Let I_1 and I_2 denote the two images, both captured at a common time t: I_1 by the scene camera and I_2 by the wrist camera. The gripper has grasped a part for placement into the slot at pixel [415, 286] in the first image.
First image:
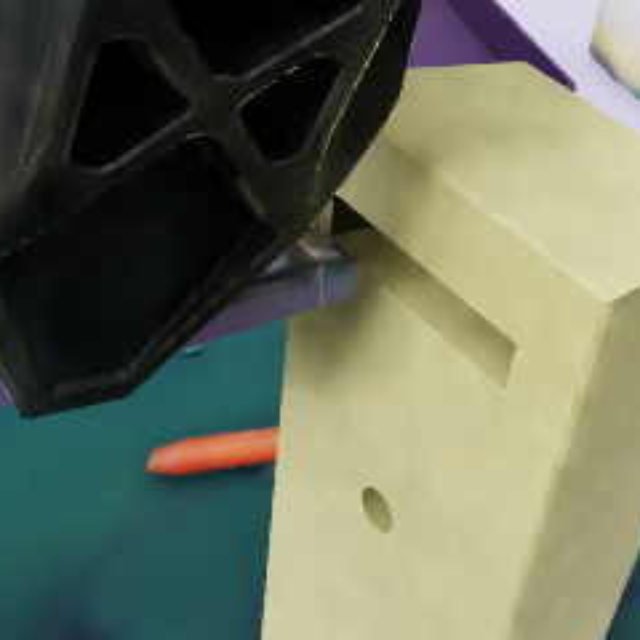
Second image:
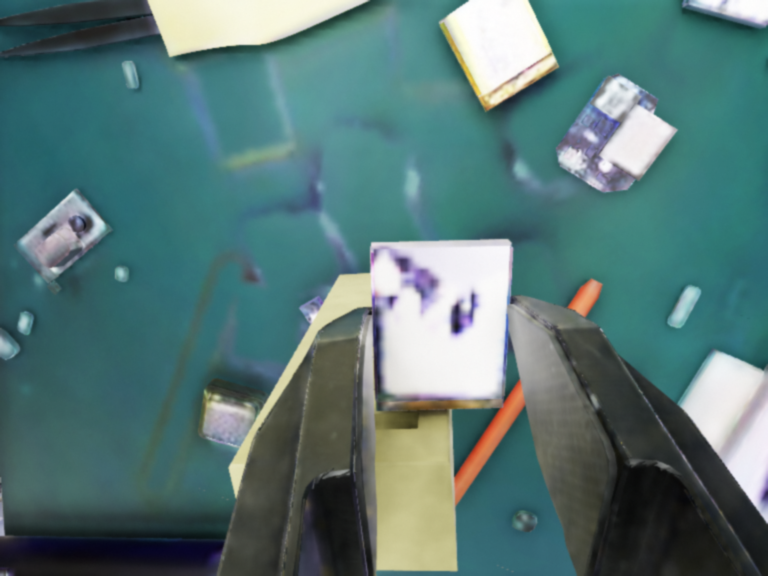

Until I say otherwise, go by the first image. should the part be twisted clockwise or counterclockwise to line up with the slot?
clockwise
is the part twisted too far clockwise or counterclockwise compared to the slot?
counterclockwise
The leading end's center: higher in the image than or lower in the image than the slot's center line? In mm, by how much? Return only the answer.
10.2 mm higher
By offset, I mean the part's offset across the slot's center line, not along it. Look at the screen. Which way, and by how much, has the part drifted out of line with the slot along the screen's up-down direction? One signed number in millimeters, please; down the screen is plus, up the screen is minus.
-10.2 mm
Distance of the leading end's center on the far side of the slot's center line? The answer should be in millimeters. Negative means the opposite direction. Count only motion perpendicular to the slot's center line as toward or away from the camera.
+16.2
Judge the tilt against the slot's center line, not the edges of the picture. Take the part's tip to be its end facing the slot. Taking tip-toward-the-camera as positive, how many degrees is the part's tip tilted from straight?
4 degrees
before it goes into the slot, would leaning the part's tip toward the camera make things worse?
yes
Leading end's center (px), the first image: (289, 222)
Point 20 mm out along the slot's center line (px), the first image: (151, 380)
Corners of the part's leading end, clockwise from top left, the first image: (233, 157), (354, 260), (353, 298), (234, 191)
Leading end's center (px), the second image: (438, 405)
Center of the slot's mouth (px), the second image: (351, 422)
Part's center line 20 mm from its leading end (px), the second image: (439, 319)
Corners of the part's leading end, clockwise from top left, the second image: (375, 401), (498, 398), (503, 409), (375, 412)
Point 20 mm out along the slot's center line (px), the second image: (340, 338)
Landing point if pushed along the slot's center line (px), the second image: (438, 411)
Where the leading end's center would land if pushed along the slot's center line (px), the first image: (306, 218)
